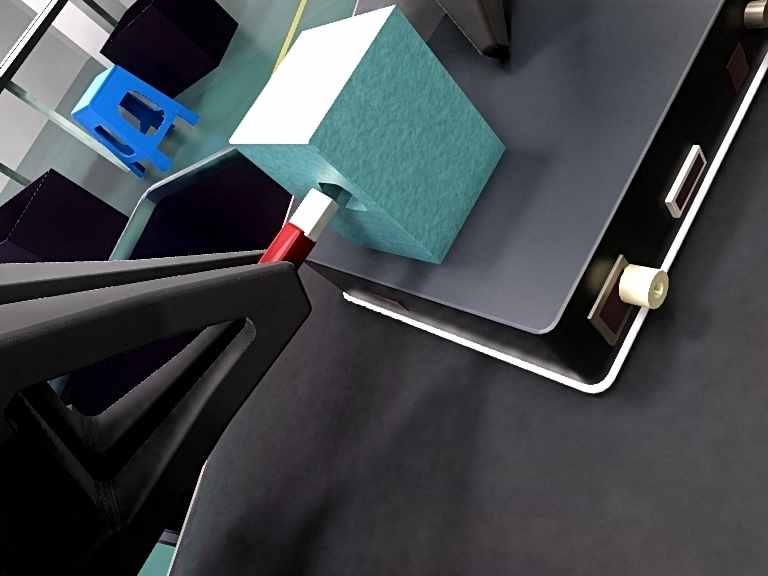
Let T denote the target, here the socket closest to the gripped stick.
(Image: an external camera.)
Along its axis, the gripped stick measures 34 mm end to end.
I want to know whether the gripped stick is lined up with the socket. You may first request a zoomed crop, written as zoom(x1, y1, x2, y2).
zoom(260, 120, 420, 280)
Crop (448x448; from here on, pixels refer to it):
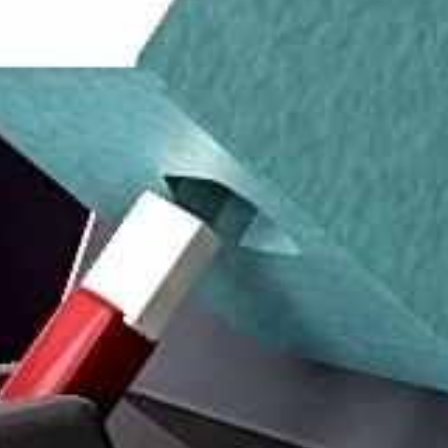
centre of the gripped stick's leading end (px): (185, 214)
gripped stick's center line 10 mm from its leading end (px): (118, 311)
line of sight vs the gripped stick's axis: 85 deg
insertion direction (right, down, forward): [0.49, -0.85, 0.18]
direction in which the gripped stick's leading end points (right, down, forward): [0.56, -0.83, 0.02]
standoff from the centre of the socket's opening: 1.2 mm
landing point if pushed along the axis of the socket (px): (192, 202)
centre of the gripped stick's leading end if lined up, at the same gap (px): (223, 227)
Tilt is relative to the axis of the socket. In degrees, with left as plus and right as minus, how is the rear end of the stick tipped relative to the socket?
+3°
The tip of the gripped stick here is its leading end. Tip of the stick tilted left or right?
Right
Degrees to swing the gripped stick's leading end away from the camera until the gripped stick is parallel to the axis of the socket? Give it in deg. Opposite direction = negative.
10
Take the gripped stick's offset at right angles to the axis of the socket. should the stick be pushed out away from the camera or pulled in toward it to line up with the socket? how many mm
pulled in toward the camera, 3.1 mm
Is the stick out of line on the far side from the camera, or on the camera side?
On the far side from the camera, 3.1 mm.
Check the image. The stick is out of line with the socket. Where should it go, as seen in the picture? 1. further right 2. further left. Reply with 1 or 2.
1
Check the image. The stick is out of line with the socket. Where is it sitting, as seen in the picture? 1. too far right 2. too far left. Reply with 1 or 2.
2
